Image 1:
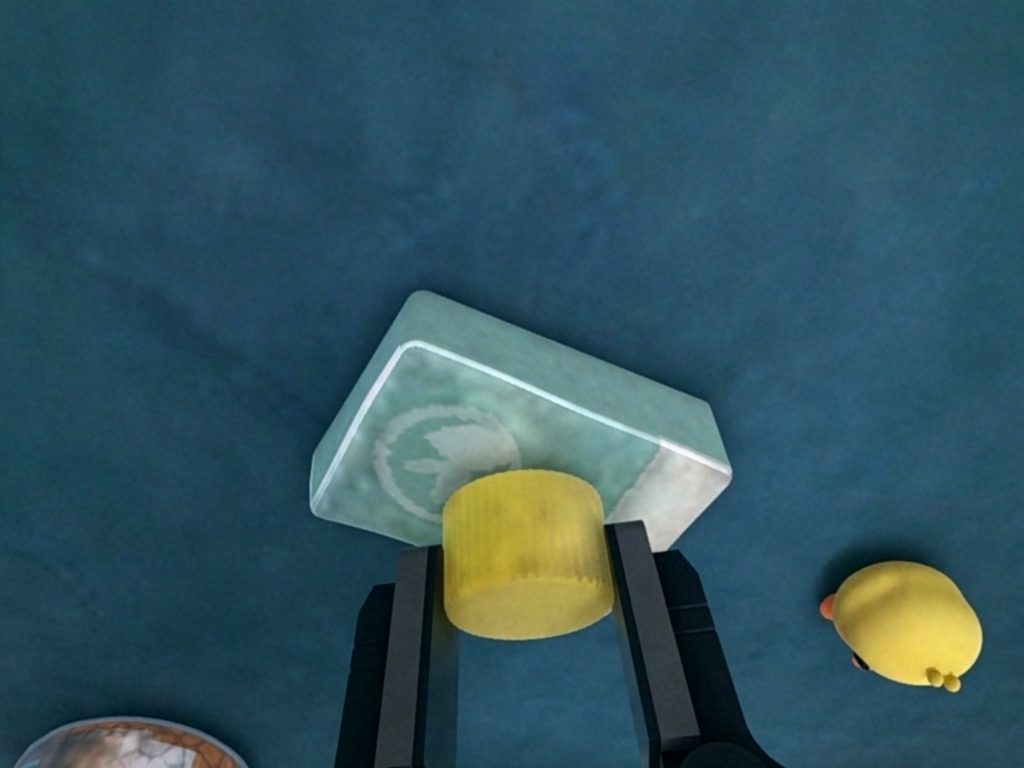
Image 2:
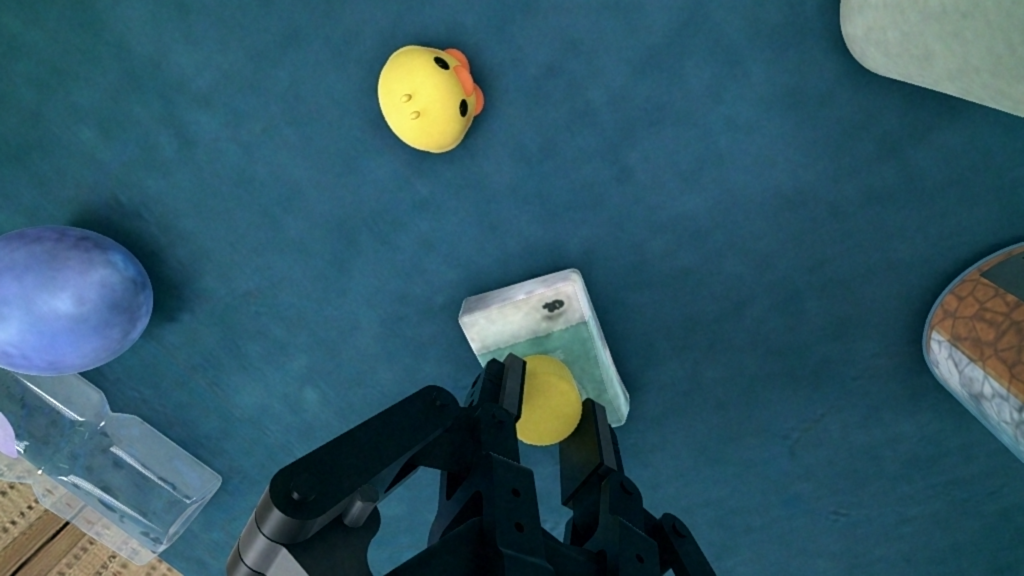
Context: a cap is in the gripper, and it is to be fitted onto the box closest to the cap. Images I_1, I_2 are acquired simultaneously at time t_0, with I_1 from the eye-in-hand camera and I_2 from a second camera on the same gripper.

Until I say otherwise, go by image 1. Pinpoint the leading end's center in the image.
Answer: (522, 510)
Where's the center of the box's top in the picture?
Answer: (521, 502)
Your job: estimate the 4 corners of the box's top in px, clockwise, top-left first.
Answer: (403, 335), (739, 479), (605, 621), (306, 524)
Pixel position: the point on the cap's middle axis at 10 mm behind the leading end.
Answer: (526, 559)
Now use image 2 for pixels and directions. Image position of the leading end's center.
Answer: (538, 389)
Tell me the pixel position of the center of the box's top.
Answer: (545, 373)
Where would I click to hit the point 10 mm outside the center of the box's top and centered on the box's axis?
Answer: (543, 388)
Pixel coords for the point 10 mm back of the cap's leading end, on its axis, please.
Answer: (540, 399)
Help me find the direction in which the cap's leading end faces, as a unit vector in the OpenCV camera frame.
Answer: [-0.04, -0.21, 0.98]
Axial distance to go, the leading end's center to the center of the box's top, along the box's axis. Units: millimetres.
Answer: 6 mm
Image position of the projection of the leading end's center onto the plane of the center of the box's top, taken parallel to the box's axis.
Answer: (539, 379)
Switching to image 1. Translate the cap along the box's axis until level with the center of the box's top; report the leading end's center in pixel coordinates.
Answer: (520, 487)
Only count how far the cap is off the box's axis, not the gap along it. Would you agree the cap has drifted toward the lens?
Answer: Yes
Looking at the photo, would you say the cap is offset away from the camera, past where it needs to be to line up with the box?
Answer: No
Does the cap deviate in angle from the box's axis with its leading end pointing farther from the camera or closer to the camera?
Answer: closer
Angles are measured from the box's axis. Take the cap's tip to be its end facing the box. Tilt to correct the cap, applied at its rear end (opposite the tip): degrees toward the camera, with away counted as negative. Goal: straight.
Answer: 18°
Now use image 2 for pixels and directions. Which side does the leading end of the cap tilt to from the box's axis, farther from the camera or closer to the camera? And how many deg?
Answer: 15° farther
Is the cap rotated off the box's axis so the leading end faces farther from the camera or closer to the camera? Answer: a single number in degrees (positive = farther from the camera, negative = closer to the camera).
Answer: 15
